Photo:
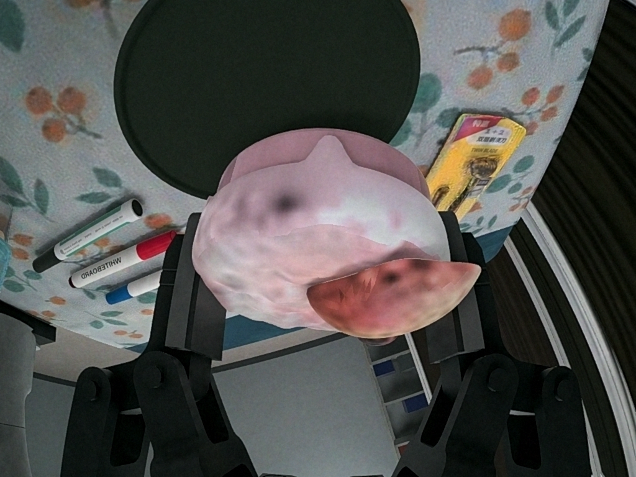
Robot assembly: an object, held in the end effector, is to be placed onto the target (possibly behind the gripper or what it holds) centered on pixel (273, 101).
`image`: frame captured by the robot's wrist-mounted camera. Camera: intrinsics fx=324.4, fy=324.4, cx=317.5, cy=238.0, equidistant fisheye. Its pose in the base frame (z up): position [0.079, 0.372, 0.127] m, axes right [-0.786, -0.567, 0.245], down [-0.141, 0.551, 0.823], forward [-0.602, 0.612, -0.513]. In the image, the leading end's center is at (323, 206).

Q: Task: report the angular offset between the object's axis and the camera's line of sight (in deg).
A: 53°

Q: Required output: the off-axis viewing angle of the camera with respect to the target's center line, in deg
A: 34°

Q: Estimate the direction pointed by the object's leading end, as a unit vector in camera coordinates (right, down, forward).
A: [0.05, -0.86, 0.51]

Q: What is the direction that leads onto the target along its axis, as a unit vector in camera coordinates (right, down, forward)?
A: [-0.24, -0.82, 0.51]

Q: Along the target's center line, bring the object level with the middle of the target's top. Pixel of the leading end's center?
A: (310, 165)

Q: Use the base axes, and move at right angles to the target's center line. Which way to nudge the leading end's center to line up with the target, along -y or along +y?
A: -y

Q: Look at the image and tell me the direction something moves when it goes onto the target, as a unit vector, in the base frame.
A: [0.00, 0.00, -1.00]

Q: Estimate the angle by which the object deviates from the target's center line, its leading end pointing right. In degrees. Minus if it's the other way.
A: 17

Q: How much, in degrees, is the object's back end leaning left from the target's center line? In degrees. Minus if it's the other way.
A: 17

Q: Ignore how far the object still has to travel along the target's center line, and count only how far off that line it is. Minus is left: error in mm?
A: 4.5 mm

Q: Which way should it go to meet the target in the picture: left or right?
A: Left

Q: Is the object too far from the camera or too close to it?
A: Too far from the camera, by 28.5 mm.

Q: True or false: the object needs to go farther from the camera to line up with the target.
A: False

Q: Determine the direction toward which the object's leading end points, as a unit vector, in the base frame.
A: [-0.23, -0.19, -0.96]
